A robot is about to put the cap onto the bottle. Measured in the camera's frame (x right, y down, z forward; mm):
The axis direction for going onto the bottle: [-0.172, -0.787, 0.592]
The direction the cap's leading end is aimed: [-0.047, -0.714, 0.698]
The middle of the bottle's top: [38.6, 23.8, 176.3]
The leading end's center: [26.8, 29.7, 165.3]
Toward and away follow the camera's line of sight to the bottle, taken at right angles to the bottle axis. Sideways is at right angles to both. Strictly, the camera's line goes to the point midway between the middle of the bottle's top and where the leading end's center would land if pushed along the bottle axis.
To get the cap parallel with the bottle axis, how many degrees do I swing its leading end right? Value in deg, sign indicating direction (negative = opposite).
-5

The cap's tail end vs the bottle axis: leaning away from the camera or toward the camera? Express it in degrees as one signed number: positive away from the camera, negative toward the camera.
-9

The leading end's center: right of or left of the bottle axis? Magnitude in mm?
left, 11.5 mm

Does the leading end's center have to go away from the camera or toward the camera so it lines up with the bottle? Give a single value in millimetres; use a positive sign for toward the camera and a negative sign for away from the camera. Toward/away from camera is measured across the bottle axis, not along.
-8.9
